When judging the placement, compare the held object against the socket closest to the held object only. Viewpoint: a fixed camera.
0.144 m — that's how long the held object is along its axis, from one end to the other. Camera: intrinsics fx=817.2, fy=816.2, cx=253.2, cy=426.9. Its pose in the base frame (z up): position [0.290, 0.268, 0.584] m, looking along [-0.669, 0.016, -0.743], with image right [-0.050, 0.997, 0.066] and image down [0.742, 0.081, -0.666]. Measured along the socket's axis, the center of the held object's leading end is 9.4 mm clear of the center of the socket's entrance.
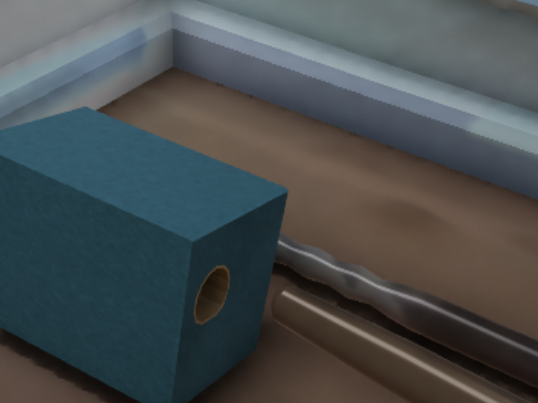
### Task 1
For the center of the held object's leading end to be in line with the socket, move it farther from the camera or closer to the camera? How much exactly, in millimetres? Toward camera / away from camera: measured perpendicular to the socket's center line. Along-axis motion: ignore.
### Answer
0.0 mm
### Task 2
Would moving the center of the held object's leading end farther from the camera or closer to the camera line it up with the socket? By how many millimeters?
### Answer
0.0 mm
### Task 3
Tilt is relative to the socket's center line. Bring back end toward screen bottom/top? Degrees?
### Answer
Toward screen top, 3.9°
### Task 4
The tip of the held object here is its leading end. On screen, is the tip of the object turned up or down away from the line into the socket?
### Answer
up
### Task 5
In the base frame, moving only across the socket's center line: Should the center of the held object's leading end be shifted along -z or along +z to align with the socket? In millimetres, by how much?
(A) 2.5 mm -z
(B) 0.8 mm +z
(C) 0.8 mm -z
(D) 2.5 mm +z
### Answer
A
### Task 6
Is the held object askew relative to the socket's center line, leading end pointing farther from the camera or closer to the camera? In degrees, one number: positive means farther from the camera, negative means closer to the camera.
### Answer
-2.9
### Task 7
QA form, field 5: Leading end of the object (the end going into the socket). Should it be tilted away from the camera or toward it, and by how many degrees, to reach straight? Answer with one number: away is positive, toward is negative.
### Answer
2.9°
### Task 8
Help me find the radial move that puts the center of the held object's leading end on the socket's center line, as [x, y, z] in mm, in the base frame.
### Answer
[2.1, -1.2, -2.5]
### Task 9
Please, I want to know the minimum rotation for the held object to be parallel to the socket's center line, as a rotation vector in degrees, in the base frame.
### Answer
[4, -2, 1]
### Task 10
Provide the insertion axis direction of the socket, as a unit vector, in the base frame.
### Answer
[-0.50, -0.87, 0.00]
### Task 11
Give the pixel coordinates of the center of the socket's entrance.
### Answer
(212, 295)
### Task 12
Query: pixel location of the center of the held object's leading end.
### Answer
(275, 298)
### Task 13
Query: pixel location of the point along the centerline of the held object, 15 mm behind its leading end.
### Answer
(363, 346)
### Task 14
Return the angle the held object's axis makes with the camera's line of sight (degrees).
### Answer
71.7
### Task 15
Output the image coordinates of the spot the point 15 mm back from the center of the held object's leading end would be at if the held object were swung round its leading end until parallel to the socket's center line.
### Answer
(365, 339)
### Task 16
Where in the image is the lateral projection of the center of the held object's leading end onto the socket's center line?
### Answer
(265, 319)
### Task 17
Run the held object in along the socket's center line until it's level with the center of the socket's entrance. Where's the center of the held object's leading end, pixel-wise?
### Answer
(222, 274)
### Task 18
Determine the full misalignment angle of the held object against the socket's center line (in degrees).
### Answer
4.8
